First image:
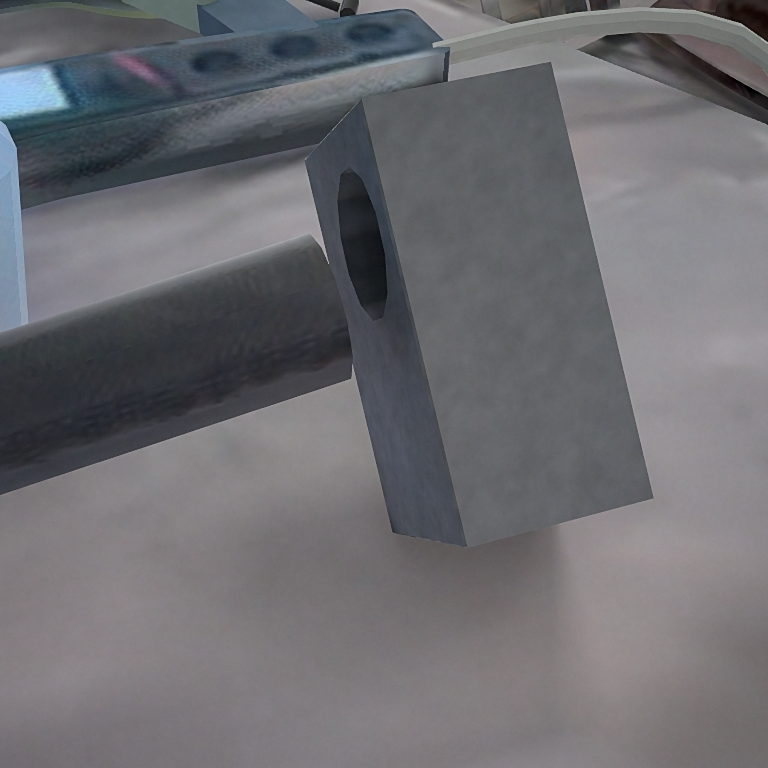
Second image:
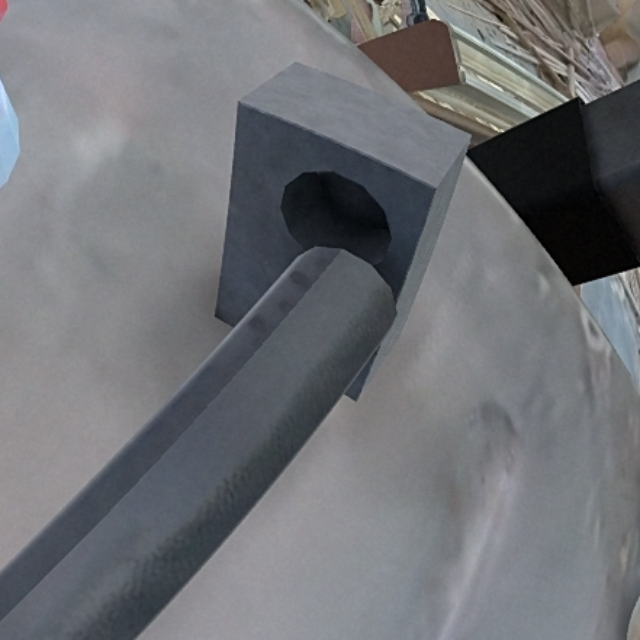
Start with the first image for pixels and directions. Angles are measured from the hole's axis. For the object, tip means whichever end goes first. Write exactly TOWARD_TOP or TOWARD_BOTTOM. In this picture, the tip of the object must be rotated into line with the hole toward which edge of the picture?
TOWARD_BOTTOM
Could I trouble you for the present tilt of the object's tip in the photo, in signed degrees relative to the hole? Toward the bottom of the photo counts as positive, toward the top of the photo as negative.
-5°
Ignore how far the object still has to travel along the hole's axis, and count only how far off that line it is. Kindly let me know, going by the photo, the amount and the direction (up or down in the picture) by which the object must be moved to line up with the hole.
Up, 12.3 mm
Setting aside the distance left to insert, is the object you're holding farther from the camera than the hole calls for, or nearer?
Nearer
